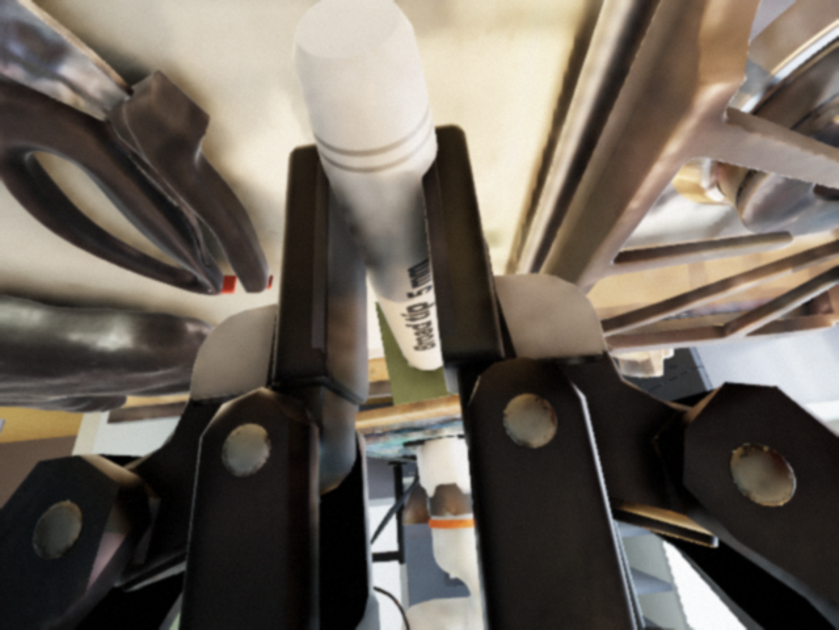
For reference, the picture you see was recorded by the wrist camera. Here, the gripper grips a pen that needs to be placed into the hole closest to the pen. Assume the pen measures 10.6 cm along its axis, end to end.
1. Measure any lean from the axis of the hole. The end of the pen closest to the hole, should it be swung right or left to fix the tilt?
It should be swung left.
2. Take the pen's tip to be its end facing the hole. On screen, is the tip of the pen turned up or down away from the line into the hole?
down
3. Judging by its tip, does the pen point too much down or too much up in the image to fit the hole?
down
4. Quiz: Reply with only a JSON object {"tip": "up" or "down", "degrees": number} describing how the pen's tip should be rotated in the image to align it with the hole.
{"tip": "up", "degrees": 20}
